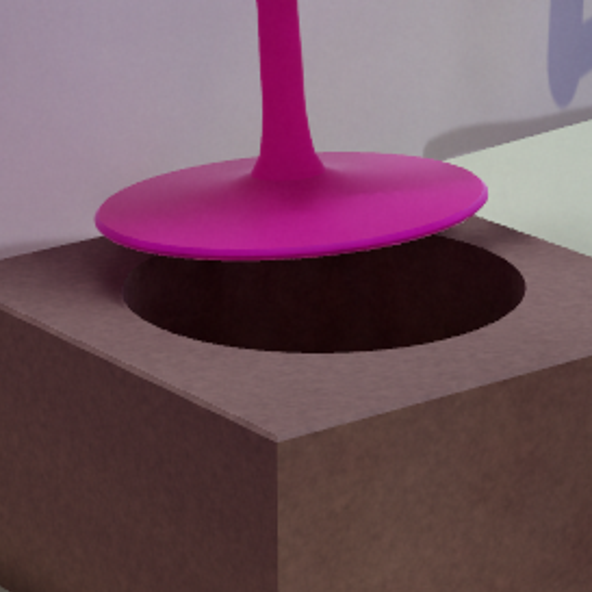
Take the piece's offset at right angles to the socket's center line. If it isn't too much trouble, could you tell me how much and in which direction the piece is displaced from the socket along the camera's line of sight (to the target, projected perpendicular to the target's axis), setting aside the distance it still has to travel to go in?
11.4 mm away from the camera

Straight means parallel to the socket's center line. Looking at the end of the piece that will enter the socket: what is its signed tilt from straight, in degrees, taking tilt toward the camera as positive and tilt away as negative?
3°

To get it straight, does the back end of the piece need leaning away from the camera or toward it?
Toward the camera

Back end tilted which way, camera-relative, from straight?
Away from the camera.

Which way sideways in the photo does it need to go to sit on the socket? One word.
right

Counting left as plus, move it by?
-6.1 mm

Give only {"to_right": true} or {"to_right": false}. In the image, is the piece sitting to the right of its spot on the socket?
{"to_right": false}

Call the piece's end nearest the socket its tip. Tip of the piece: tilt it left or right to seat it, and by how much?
Left by 3°

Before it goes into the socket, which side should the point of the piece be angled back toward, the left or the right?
It should be angled back toward the left.

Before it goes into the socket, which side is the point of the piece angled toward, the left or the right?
It's angled toward the right.
